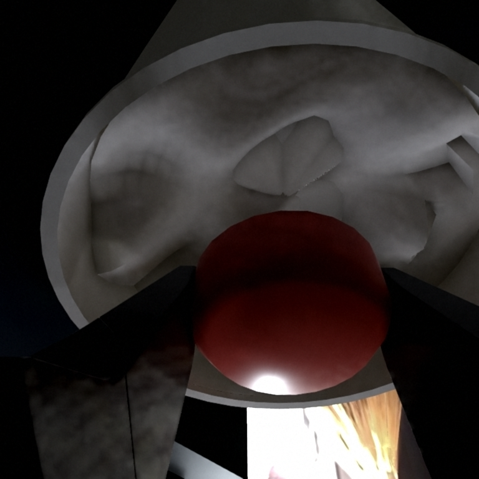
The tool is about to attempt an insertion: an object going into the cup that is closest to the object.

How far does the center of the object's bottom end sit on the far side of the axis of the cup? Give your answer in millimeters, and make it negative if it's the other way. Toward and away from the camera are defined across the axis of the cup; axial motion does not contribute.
0.2

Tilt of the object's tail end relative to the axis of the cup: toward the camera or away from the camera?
toward

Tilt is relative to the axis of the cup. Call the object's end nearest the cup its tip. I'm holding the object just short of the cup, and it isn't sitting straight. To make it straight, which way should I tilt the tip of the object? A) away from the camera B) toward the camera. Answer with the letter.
B
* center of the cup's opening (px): (291, 277)
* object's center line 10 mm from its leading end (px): (289, 318)
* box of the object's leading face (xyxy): [193, 210, 379, 345]
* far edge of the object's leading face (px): (292, 345)
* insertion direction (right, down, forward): [0.00, -0.64, 0.77]
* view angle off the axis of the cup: 45 degrees
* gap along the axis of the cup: 2.2 mm
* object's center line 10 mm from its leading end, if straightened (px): (289, 319)
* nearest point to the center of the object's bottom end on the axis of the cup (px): (292, 284)
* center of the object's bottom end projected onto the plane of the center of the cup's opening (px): (285, 279)
